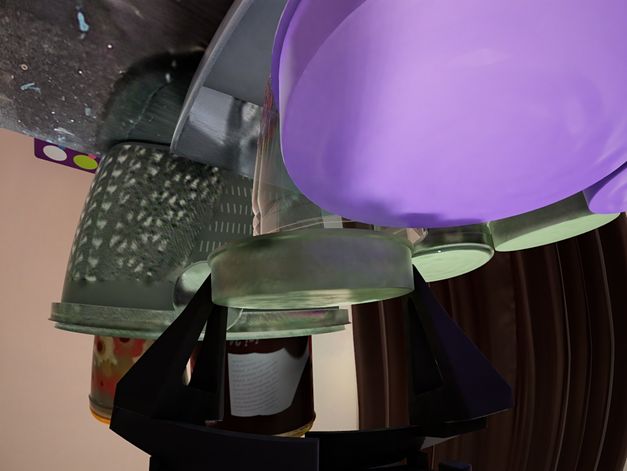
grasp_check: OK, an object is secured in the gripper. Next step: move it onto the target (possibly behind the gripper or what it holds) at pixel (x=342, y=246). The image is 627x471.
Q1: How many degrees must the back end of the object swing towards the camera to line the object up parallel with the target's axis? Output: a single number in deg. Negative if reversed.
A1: -2
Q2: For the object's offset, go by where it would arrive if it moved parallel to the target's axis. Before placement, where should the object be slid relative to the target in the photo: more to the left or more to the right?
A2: It should be slid more to the right.
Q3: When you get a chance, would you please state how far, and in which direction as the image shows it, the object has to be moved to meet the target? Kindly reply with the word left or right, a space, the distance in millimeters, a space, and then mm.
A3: right 16.1 mm
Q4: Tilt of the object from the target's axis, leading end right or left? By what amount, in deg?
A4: 1° left
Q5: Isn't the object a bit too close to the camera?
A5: Yes
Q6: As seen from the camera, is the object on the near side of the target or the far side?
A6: near
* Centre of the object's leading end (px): [311, 262]
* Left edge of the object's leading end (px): [216, 268]
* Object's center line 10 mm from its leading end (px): [312, 283]
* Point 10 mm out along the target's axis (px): [344, 265]
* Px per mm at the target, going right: 1.9
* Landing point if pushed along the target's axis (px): [310, 243]
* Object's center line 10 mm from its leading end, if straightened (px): [311, 283]
